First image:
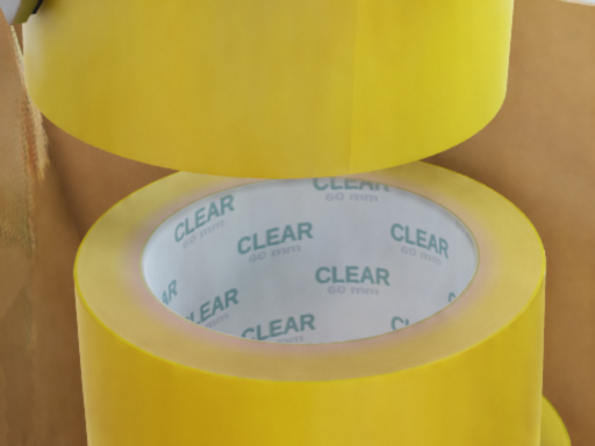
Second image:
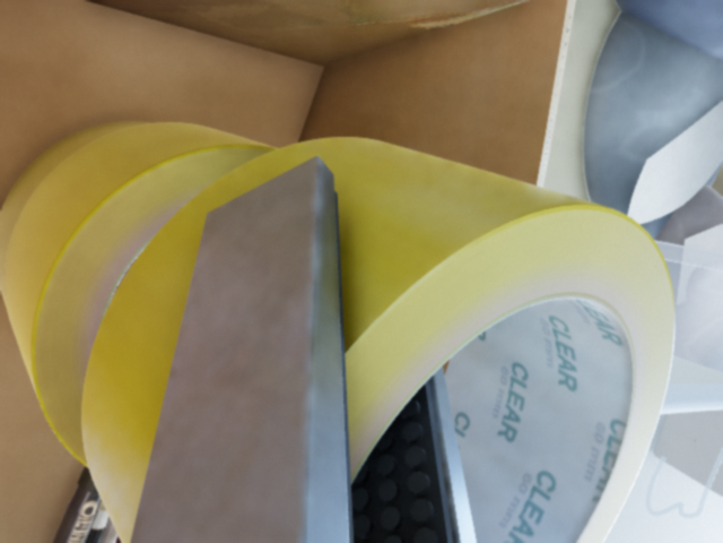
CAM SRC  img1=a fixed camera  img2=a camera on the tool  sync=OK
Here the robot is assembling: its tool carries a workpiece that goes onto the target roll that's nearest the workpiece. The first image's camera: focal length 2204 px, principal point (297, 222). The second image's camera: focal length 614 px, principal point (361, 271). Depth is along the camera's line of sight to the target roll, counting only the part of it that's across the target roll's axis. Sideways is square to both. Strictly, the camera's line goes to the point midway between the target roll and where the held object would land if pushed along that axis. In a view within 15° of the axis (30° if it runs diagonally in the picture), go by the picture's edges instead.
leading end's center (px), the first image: (265, 74)
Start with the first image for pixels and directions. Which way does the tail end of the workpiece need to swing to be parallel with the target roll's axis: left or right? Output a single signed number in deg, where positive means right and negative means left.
-3
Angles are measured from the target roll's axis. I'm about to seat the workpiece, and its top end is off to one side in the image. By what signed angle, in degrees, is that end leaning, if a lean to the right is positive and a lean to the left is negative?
3°
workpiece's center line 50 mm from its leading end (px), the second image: (459, 476)
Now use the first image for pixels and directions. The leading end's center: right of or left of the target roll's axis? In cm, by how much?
left, 0.9 cm
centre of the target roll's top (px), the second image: (238, 330)
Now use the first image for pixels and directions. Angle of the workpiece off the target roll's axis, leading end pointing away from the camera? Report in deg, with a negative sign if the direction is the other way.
-2
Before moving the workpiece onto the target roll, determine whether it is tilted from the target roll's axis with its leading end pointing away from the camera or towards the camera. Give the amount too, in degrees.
towards, 2 degrees
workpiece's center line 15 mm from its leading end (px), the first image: (267, 17)
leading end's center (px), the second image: (321, 364)
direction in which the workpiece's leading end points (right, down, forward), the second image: [-0.60, -0.33, 0.73]
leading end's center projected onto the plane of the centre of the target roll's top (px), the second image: (242, 301)
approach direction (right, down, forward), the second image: [-0.57, -0.30, 0.77]
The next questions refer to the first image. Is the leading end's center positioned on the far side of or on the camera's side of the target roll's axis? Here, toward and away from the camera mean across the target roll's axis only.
far side
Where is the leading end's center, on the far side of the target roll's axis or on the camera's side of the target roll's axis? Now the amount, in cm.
far side, 0.4 cm
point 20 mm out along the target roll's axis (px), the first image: (307, 185)
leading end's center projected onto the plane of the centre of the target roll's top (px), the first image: (271, 248)
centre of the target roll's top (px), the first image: (309, 254)
